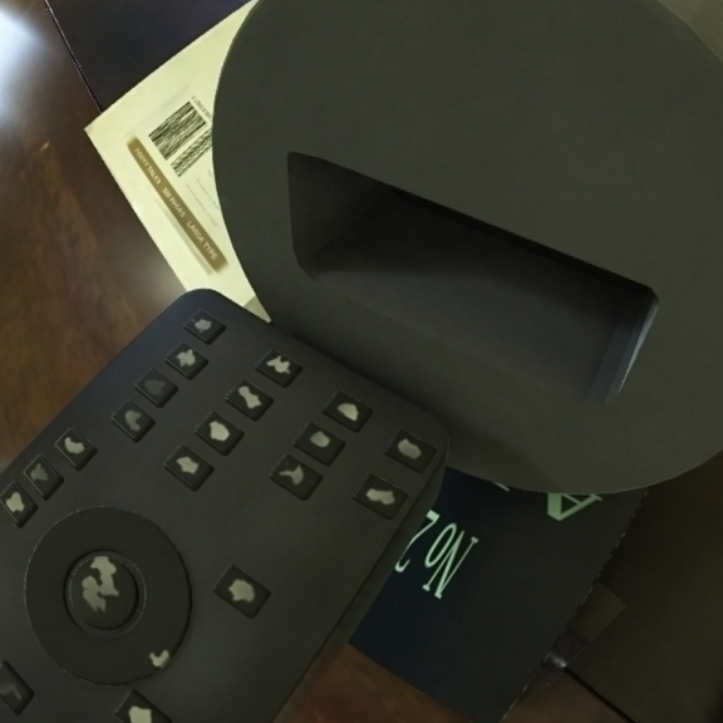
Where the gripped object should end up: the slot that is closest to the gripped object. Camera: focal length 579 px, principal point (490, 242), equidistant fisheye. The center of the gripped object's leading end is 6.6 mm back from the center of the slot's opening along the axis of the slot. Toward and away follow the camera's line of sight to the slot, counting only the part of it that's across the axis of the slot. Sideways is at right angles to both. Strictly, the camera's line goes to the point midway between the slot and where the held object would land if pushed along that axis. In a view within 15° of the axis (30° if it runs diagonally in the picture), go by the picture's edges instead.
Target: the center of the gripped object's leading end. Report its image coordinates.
(319, 381)
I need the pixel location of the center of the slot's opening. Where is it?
(444, 281)
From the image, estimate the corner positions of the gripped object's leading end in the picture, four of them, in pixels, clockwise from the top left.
(206, 280), (451, 420), (440, 476), (227, 350)
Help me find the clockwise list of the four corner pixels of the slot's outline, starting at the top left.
(286, 144), (664, 293), (607, 415), (294, 270)
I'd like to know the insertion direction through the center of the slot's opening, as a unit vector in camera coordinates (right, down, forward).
[0.42, -0.50, 0.76]
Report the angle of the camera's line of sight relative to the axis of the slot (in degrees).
46.7 degrees
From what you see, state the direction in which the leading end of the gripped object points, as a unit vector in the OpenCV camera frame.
[0.42, -0.56, 0.71]
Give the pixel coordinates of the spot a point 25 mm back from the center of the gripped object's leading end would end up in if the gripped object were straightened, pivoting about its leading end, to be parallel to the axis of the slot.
(233, 476)
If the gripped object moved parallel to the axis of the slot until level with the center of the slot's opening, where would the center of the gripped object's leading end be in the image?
(339, 359)
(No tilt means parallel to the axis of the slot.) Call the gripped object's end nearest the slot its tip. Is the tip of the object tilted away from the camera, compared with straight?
No
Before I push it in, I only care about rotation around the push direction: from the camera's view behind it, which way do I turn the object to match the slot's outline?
Counterclockwise
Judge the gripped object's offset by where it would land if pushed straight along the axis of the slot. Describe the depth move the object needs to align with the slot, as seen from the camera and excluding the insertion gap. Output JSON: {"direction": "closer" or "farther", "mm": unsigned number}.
{"direction": "closer", "mm": 36.4}
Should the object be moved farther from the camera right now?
No
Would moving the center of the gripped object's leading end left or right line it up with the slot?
Right
